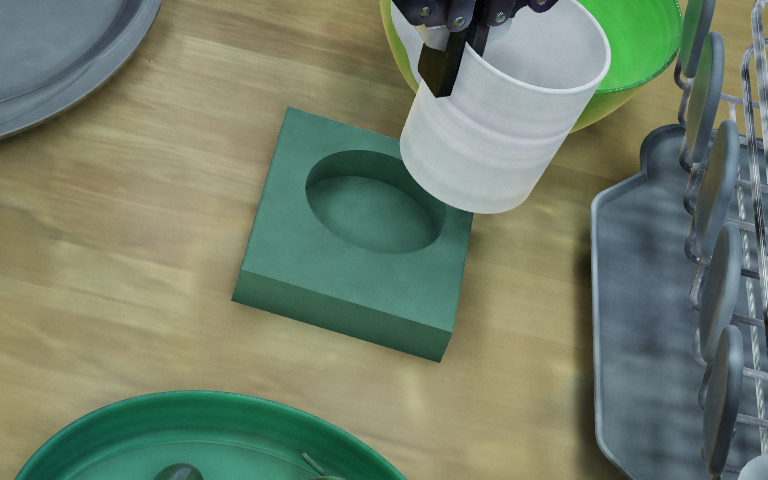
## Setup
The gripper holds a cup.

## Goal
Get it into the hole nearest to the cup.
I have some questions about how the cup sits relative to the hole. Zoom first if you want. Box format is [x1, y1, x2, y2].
[240, 10, 670, 440]
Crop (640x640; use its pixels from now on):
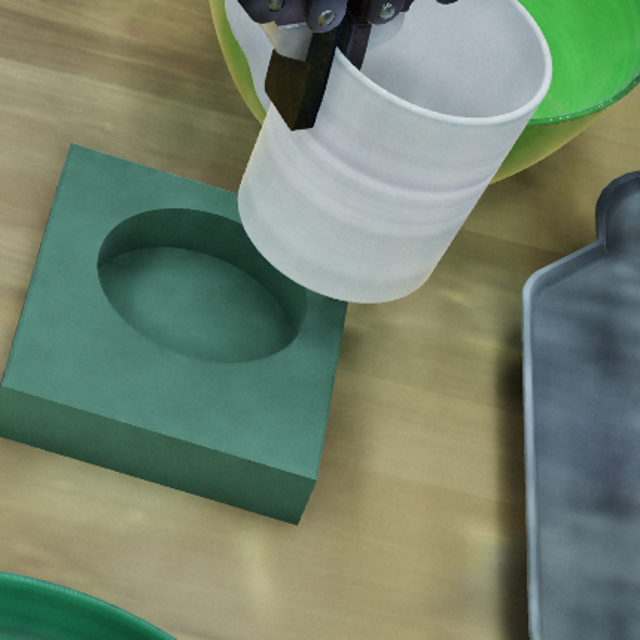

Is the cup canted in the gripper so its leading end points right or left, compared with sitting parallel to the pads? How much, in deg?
Left, 6°

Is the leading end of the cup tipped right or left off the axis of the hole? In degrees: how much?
Left, 3°

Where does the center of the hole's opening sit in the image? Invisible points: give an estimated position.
[203, 283]

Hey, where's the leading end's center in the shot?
[336, 227]

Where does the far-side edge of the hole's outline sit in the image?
[229, 218]

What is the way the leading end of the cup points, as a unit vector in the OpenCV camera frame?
[-0.31, 0.65, 0.69]

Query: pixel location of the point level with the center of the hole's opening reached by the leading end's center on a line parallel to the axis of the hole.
[303, 309]

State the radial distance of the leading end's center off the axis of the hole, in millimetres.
32.5 mm
